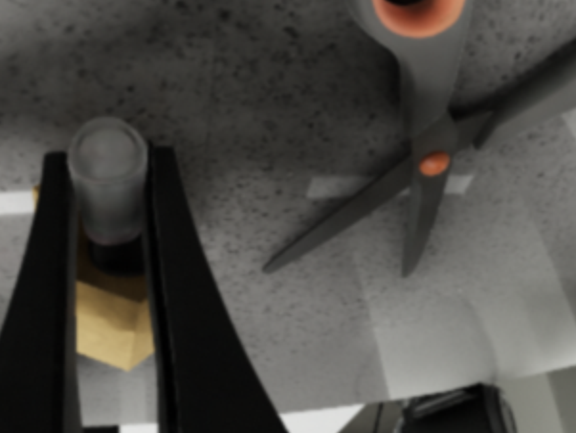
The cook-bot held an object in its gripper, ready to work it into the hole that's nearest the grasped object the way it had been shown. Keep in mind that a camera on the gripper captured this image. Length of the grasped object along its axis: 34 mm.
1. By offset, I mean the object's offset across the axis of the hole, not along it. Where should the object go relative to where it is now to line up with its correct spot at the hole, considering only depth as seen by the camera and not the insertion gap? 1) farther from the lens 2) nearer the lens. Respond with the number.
2
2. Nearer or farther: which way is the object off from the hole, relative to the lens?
Farther
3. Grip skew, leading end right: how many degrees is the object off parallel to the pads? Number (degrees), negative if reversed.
0
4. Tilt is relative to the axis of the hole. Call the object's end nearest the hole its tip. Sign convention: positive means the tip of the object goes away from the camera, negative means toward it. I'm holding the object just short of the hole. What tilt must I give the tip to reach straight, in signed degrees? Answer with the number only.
-15
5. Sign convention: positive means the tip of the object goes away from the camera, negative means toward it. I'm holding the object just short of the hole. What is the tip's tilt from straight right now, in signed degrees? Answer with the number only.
15
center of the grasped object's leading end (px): [113, 218]
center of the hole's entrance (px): [127, 244]
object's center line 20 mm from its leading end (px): [109, 181]
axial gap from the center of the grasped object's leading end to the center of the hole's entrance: 7.9 mm
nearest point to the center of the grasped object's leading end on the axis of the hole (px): [129, 226]
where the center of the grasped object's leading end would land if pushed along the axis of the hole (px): [111, 236]
